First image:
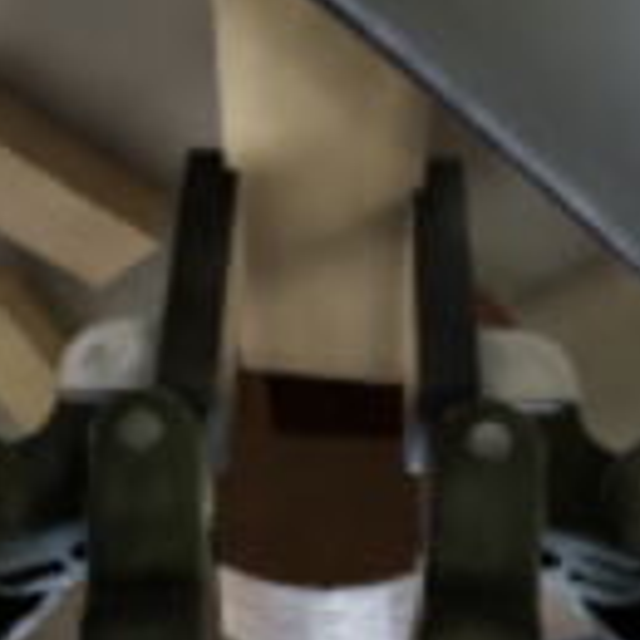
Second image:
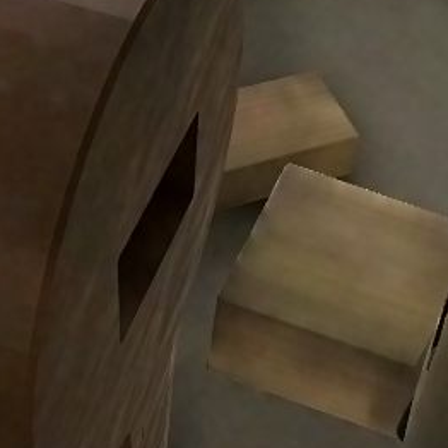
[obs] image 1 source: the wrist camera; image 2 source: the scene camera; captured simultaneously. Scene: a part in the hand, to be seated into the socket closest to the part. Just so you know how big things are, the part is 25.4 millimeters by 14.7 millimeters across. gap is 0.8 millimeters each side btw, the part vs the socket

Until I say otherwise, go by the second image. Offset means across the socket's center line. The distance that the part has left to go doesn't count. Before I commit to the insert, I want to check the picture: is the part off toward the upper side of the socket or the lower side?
It's off toward the lower side in the picture.
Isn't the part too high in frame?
No
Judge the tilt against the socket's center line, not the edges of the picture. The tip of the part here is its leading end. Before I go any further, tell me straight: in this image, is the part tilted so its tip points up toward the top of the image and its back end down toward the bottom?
Yes
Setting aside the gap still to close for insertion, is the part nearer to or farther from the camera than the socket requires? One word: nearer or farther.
farther
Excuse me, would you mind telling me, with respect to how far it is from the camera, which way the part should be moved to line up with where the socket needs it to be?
Nearer the camera
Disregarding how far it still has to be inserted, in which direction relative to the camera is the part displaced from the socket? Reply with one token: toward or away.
away
